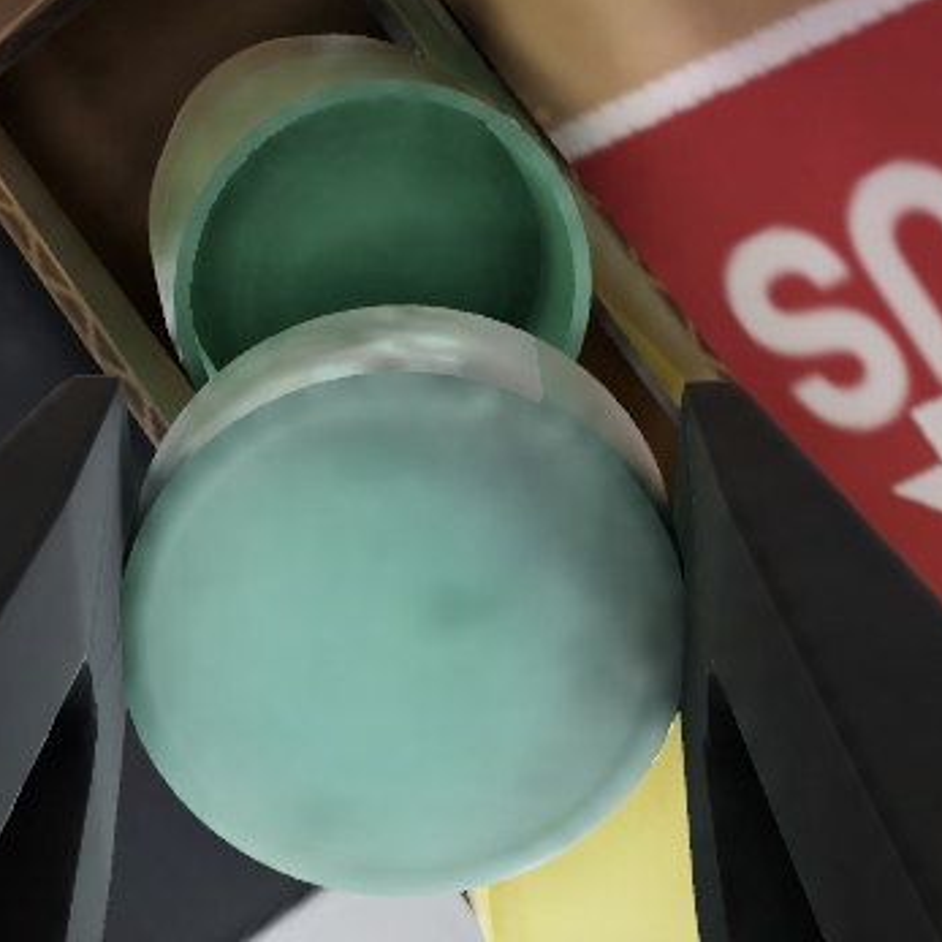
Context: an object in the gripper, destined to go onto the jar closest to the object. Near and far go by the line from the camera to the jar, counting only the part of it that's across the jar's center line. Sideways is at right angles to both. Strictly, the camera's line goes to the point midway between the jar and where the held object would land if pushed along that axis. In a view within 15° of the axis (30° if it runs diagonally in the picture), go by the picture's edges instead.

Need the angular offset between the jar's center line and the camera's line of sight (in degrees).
14.5°
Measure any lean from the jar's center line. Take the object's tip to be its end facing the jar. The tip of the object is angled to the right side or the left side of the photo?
It is angled to the right side.
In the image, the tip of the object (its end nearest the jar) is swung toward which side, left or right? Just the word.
right
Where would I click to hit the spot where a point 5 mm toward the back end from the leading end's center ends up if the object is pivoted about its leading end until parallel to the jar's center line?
(418, 589)
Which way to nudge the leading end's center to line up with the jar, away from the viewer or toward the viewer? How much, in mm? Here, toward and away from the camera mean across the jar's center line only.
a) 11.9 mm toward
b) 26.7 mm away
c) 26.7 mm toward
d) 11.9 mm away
a
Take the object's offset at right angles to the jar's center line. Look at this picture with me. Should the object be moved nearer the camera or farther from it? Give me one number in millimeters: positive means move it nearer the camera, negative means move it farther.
+11.9 mm
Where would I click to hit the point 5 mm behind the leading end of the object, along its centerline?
(403, 604)
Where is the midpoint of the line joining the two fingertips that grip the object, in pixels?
(404, 466)
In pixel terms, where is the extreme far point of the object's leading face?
(534, 774)
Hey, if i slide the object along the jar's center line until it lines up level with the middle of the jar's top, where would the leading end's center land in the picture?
(384, 519)
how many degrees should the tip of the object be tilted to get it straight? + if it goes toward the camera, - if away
-3.5°
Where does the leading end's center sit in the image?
(403, 559)
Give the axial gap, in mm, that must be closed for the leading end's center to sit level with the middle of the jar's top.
Can't tell exactly when looking along the axis: probably 0 to 11 mm. A side view would settle it.
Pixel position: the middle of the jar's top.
(385, 289)
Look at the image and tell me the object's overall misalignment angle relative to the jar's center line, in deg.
13.3°
